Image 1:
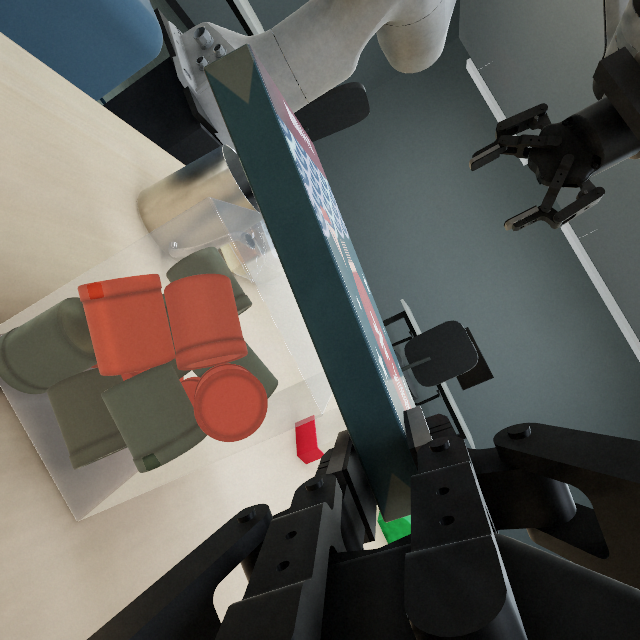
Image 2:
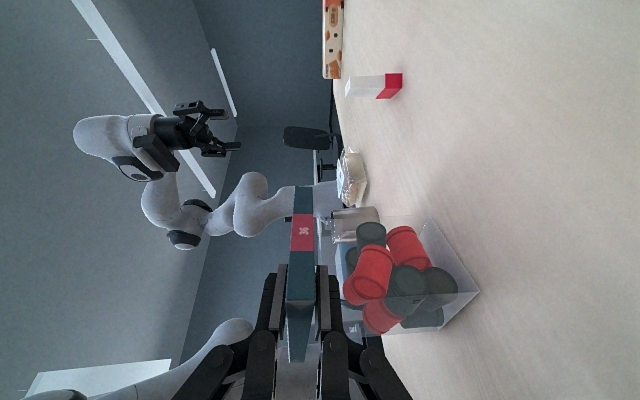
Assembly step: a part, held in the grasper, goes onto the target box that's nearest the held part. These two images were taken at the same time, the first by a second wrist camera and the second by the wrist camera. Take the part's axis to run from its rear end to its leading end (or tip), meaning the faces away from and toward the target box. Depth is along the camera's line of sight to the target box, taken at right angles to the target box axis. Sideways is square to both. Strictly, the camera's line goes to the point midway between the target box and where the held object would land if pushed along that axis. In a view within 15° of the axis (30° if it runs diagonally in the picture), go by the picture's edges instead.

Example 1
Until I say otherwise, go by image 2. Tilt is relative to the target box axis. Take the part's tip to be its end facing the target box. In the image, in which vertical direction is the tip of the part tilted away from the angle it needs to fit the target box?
Down
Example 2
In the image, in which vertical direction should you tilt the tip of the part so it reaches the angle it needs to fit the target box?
Up
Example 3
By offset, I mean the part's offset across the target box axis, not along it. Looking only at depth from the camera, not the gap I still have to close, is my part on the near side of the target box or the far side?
It's on the near side.
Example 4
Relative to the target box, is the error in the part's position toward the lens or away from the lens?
Toward the lens
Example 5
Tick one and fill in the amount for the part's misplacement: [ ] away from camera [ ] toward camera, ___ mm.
Toward camera, 5 mm
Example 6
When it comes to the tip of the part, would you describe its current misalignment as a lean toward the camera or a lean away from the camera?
Away
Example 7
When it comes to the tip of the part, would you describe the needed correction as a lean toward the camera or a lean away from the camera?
Toward
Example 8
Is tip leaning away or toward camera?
away
